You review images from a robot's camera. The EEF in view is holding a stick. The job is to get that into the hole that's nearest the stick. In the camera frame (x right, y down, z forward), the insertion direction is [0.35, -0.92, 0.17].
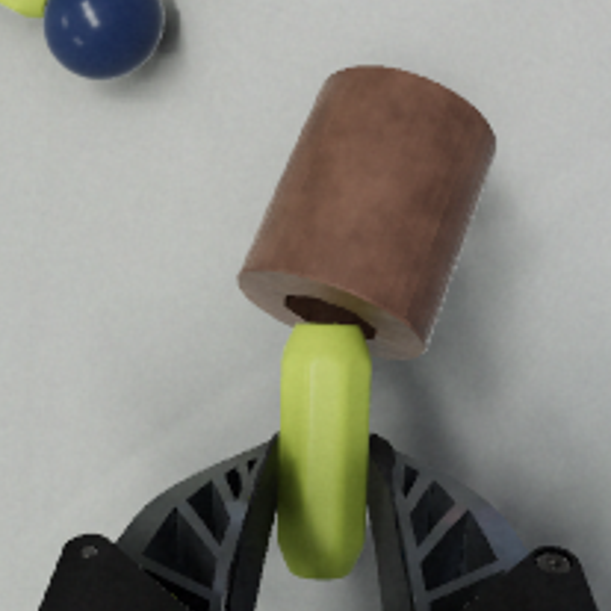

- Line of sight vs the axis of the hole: 74°
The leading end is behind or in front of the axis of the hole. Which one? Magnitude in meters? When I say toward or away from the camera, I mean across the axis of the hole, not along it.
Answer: Hard to tell from this view: probably between 0.009 m in front and 0.002 m behind. A closer look or another angle would help.
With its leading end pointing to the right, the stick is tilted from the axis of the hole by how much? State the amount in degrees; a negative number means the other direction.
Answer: -20
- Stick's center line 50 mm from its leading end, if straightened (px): (237, 555)
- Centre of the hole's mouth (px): (329, 317)
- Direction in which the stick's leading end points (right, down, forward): [0.03, -0.99, -0.11]
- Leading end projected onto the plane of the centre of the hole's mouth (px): (332, 312)
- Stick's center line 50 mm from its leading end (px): (320, 562)
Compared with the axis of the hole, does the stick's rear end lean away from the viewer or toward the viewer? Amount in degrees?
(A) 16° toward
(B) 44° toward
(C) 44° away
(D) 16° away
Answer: D
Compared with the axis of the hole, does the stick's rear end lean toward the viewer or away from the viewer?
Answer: Away
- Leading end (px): (327, 324)
